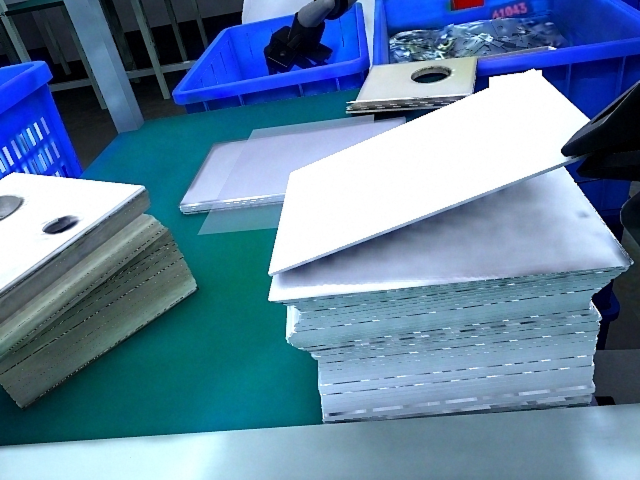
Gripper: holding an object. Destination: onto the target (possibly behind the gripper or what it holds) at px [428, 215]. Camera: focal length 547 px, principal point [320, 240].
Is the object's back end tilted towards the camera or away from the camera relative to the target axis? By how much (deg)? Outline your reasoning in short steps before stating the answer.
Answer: If it were straight, the object would be seen about 63° from end-on
It's seen about 65° from end-on
Its back end leans 65 - 63 = 2° away from the camera, so its leading end points towards the camera
=> away, 2°
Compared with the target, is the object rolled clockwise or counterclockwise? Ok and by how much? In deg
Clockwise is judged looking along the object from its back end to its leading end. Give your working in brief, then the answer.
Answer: Across its leading end, its midline runs from [282, 218] to [568, 102]
Matched to the target, that would run from [282, 216] to [569, 103]
So it's rolled about 1° counterclockwise
=> counterclockwise, 1°
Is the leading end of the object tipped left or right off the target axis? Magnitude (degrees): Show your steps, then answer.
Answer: Leading end at [414, 164]
10 mm back along its center line: [407, 147]
If it were straight, that would be at [413, 146]
The difference has a component of 5.5 px left
At about 2.03 px/mm, that's 5.5 / 2.03 = 2.7 mm
Its back end leans asin(2.7 / 10) = 16° that way, so its leading end points right
=> right, 16°
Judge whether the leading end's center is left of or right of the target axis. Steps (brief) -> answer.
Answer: Leading end at [414, 164], target at [428, 215]
Gap along the axis ≈ 23.6 mm
Pushed straight on, it lands at [418, 204]
Its miss has a component of 8.5 px left
Scale that way ≈ 1.95 px/mm
Offset = 8.5 / 1.95 = 4.4 mm
=> left
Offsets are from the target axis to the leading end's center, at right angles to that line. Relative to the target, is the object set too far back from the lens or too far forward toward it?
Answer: Too far back from the lens, 12.3 mm.
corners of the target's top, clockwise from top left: [292, 183], [553, 148], [634, 265], [266, 302]
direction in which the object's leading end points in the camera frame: [0.43, 0.78, 0.46]
